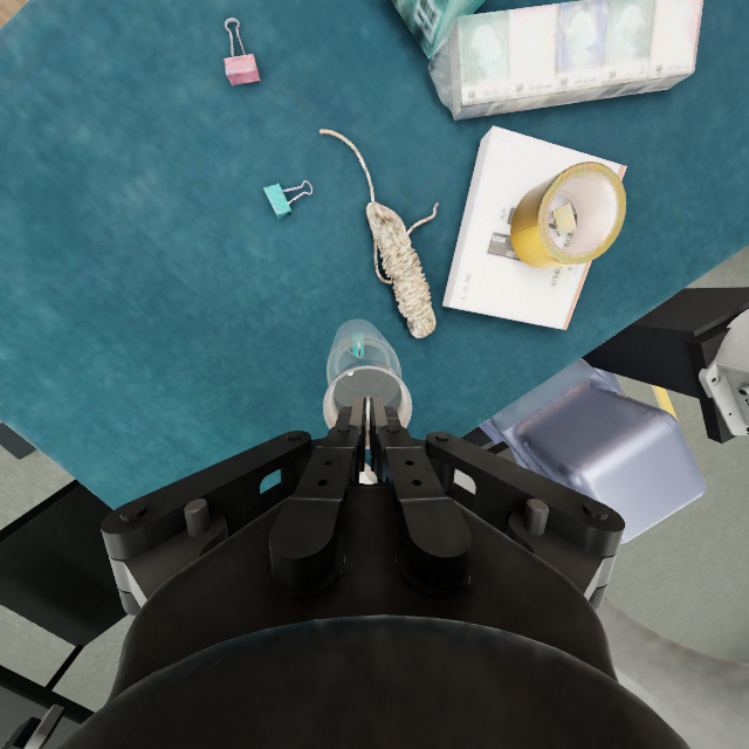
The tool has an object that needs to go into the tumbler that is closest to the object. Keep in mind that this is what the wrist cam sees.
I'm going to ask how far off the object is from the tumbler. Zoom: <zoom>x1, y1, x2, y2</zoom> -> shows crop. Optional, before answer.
<zoom>250, 280, 430, 460</zoom>
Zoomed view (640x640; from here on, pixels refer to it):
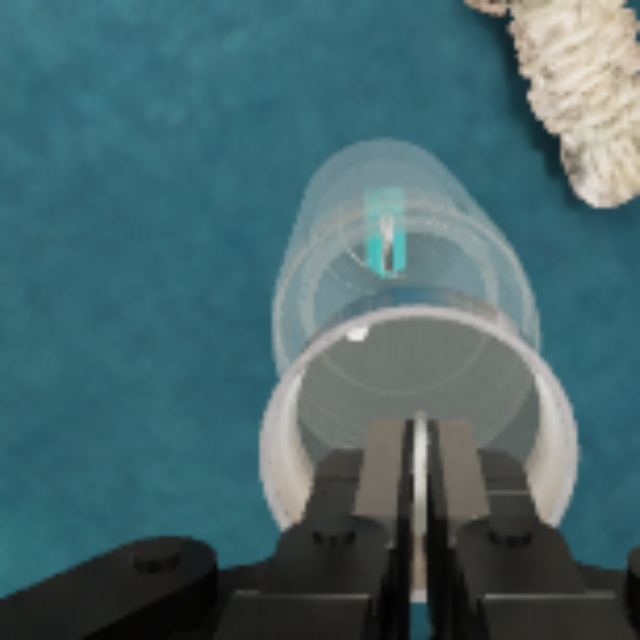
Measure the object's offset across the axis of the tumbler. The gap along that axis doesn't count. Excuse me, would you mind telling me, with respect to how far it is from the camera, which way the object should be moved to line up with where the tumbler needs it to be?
Farther from the camera
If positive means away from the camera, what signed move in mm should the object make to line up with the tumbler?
+3.7 mm
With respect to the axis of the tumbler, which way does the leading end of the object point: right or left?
right
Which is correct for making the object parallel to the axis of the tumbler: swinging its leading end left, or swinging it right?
left
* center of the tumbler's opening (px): (409, 348)
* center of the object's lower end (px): (419, 413)
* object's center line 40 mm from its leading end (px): (419, 509)
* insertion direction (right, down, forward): [-0.09, -0.27, 0.96]
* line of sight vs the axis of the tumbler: 16.5°
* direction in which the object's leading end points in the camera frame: [-0.03, -0.26, 0.96]
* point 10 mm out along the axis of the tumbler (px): (411, 360)
